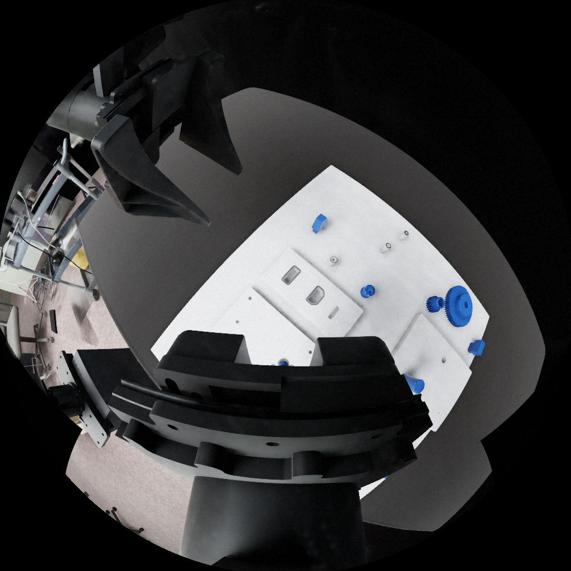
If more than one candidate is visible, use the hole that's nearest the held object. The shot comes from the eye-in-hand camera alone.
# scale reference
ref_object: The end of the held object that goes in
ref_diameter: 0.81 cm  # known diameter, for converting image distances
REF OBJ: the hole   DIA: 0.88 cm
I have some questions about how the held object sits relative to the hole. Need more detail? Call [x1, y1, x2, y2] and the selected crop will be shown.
[230, 310, 330, 410]
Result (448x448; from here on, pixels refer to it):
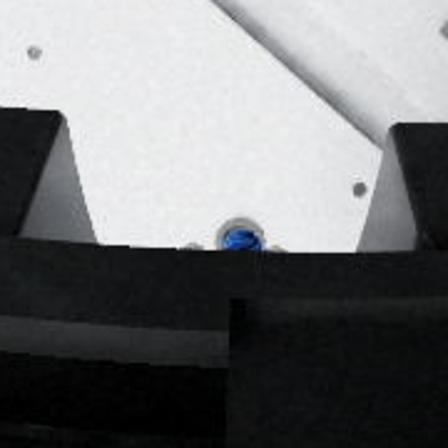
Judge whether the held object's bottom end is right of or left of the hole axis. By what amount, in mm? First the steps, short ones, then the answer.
Leading end at x=242, y=247, hole at x=240, y=242
Gap along the axis ≈ 34.0 mm
Pushed straight in, it lands at x=245, y=222
Its miss has a component of 4.8 px right
Scale that way ≈ 4.1 px/mm
Offset = 4.8 / 4.1 = 1.2 mm
=> 1.2 mm right
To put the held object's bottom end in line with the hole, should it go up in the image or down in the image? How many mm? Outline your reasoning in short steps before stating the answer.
Leading end at x=242, y=247, hole at x=240, y=242
Gap along the axis ≈ 34.0 mm
Pushed straight in, it lands at x=245, y=222
Its miss has a component of 19.7 px up in the image
Scale that way ≈ 3.96 px/mm
Offset = 19.7 / 3.96 = 5.0 mm
=> 5.0 mm down
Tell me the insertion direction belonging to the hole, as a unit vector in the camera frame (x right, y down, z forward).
[0.01, 0.21, 0.98]
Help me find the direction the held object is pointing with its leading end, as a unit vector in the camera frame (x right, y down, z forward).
[0.06, 0.09, 0.99]
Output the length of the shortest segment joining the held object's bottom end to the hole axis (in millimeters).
5.1
